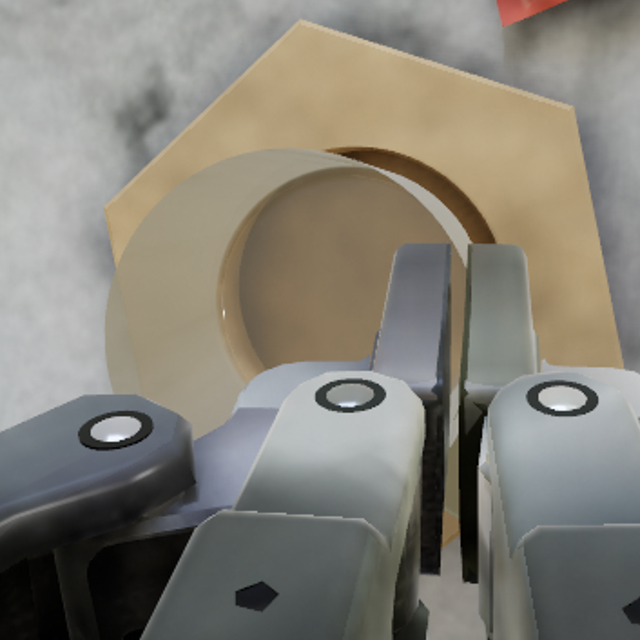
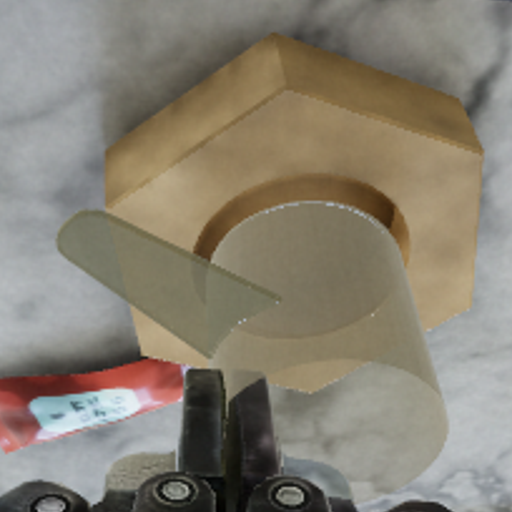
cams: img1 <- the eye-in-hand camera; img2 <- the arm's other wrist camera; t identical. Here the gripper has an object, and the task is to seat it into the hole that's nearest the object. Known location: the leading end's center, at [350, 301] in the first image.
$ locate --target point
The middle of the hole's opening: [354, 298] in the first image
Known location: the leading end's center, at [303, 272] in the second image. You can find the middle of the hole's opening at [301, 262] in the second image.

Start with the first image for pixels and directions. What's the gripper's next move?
Tilt the object's rear end 2.6 deg left, pivoting on its leading end. Then push it straight in.
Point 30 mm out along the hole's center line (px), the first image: [311, 321]
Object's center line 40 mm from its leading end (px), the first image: [300, 332]
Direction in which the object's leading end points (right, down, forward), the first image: [0.15, -0.05, 0.99]
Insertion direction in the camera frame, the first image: [0.19, -0.06, 0.98]
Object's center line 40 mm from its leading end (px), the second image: [324, 410]
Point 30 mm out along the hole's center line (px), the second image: [322, 358]
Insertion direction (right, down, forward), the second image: [-0.10, -0.69, 0.72]
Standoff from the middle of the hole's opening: 0.34 cm
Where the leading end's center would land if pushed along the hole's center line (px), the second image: [301, 262]
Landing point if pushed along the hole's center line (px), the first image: [354, 298]
